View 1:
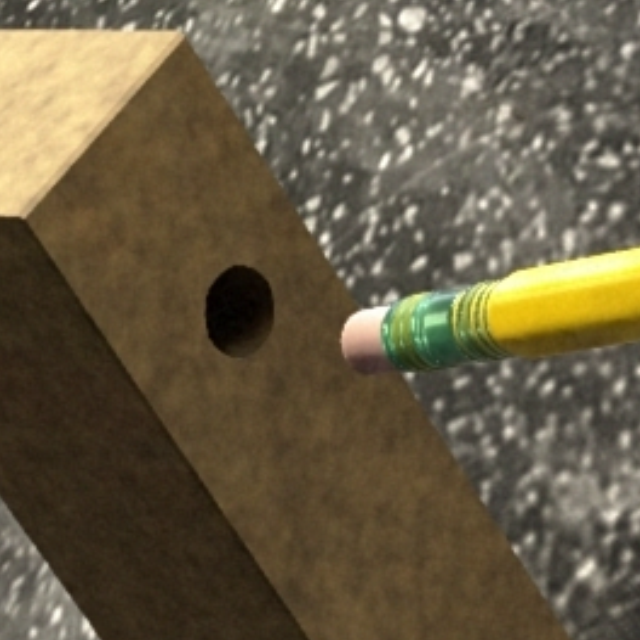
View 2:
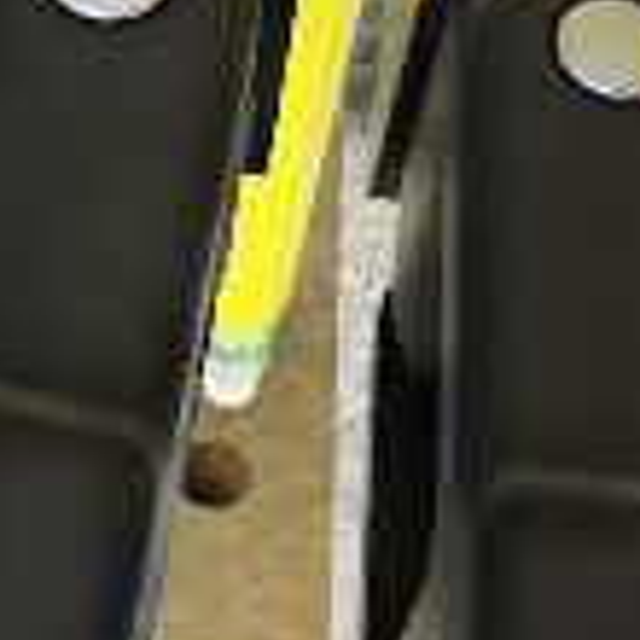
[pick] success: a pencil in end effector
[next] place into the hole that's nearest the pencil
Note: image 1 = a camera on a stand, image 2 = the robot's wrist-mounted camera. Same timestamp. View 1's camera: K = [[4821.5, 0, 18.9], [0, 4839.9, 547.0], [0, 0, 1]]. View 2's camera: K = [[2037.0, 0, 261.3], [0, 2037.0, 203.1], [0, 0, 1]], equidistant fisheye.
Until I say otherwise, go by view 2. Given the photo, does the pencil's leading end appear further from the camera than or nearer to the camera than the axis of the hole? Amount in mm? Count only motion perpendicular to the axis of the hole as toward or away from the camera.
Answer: further, 3 mm
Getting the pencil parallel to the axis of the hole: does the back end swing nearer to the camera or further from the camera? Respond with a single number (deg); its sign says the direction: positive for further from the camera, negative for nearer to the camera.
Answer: 11.2
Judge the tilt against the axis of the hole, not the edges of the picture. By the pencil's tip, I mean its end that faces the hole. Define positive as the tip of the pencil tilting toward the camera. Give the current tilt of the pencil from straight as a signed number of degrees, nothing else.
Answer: -11.2
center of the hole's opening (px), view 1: (239, 311)
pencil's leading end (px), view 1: (364, 343)
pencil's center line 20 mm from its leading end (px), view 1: (492, 320)
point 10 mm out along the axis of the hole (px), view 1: (308, 316)
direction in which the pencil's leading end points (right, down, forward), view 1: [-0.53, 0.07, 0.85]
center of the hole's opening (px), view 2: (213, 474)
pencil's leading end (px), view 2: (228, 382)
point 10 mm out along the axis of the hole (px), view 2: (221, 431)
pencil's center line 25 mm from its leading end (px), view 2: (247, 293)
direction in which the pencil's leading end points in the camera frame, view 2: [-0.09, 0.43, 0.90]
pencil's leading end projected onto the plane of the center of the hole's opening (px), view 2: (215, 452)
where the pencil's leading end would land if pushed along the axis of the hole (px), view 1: (254, 335)
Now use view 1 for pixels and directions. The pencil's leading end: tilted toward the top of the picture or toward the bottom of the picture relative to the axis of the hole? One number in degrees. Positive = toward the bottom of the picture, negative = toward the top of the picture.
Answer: 8.6
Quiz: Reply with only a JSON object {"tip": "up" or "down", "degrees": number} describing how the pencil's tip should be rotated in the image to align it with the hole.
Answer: {"tip": "up", "degrees": 8.6}
